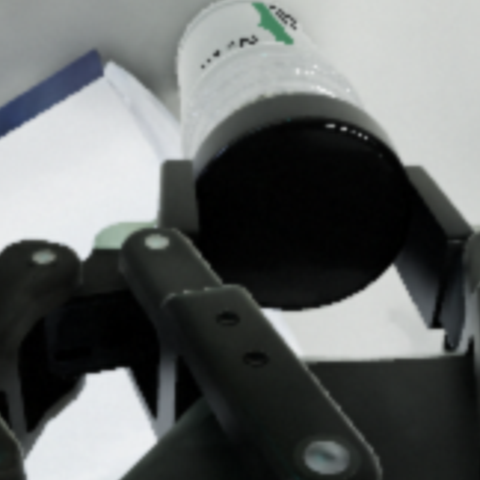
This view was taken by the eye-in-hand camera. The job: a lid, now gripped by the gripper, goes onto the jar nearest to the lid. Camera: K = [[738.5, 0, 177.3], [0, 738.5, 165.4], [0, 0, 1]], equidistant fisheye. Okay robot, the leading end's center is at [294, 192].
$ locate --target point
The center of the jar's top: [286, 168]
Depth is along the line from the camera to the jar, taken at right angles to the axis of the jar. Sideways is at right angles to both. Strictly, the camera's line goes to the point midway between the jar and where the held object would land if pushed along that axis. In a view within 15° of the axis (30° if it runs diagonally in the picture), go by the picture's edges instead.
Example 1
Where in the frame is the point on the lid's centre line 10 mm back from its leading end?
[300, 216]
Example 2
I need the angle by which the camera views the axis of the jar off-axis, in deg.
24
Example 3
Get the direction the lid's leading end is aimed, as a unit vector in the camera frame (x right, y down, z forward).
[0.02, -0.49, 0.87]
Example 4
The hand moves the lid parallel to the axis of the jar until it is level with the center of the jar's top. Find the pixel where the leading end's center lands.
[291, 184]
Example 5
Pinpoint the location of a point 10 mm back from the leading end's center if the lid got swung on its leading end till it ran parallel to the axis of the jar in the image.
[302, 211]
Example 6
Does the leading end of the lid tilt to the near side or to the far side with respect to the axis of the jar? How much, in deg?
6° to the near side
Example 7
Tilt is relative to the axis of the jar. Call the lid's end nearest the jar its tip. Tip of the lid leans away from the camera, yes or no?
No
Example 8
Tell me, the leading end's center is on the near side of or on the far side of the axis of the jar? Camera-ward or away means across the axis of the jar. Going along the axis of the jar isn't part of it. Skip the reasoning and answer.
Far side
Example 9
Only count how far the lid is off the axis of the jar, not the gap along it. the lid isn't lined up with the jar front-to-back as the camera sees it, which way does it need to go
forward, toward the camera
